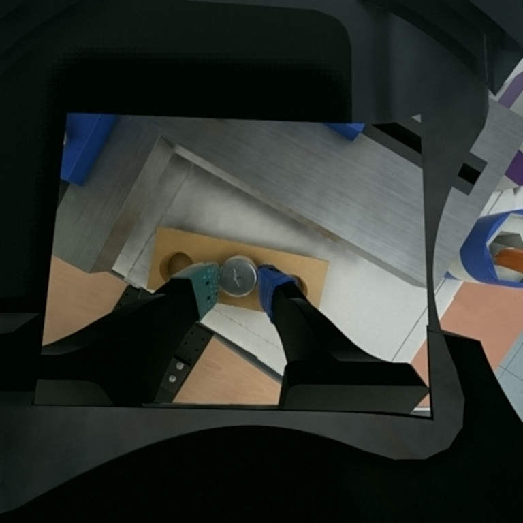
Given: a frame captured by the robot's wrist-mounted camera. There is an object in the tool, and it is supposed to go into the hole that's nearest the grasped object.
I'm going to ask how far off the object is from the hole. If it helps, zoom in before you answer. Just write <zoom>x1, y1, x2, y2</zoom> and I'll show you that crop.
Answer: <zoom>180, 220, 280, 320</zoom>
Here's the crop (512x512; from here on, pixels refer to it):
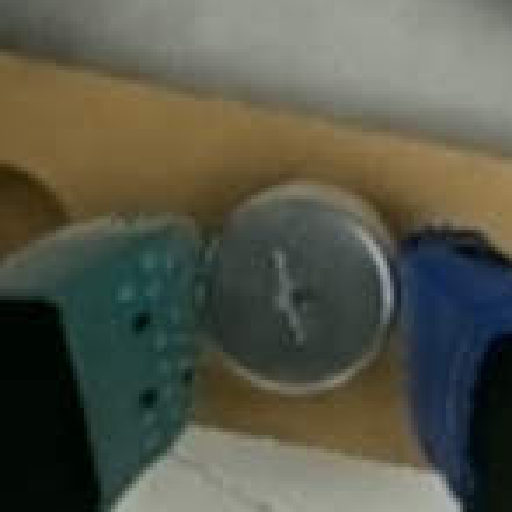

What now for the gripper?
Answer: Tilt the object's rear end 6 degrees toward the top of the picture, pivoting on its leading end. Shift the object 5.2 mm to the left and 6.2 mm toward the bottom of the picture. Then slide it straight in.

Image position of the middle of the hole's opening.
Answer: (277, 309)

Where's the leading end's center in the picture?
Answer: (308, 271)

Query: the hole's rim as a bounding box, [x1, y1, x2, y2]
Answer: [187, 219, 366, 398]

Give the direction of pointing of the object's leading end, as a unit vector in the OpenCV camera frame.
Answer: [-0.01, -0.15, 0.99]

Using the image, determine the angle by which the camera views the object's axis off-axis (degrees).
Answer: 14

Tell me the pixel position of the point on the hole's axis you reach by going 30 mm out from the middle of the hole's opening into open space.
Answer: (240, 347)

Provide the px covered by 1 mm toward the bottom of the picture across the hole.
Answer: 6.9

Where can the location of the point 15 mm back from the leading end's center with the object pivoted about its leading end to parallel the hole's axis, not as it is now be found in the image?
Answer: (295, 283)

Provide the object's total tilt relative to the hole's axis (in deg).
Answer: 6
